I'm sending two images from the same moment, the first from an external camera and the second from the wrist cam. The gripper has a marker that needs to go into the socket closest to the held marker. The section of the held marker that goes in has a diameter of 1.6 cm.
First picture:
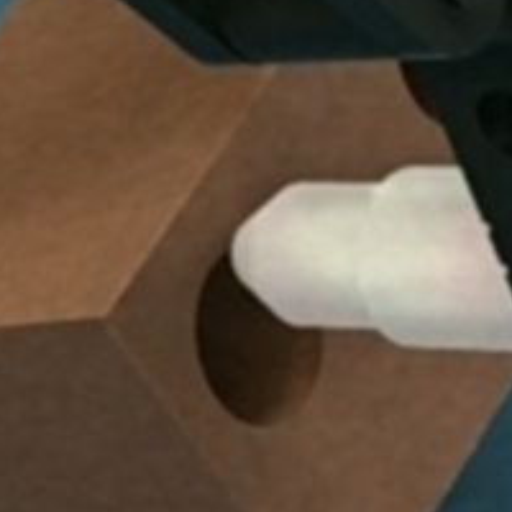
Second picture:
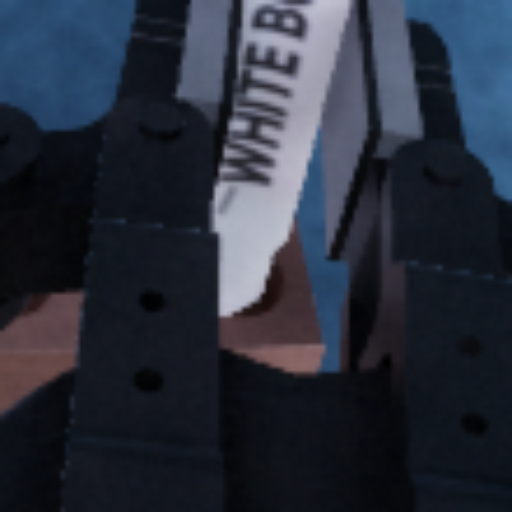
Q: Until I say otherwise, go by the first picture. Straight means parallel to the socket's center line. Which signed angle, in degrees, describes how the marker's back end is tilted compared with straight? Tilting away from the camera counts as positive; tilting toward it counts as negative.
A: +2°
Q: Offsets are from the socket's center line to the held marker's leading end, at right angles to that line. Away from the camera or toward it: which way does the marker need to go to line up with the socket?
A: away
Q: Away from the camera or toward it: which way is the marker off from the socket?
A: toward
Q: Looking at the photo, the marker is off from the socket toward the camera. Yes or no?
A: Yes
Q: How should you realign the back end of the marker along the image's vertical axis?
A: Tilt it up
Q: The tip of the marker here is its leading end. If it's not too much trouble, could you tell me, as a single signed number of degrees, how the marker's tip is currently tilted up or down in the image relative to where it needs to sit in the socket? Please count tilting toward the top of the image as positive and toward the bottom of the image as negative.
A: +5°
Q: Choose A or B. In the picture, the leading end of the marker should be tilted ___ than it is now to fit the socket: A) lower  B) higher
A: A
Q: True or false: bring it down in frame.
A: True
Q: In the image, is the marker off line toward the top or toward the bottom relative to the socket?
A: Toward the top
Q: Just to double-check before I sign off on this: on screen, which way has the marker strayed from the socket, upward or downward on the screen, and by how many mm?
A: Upward, 7.5 mm
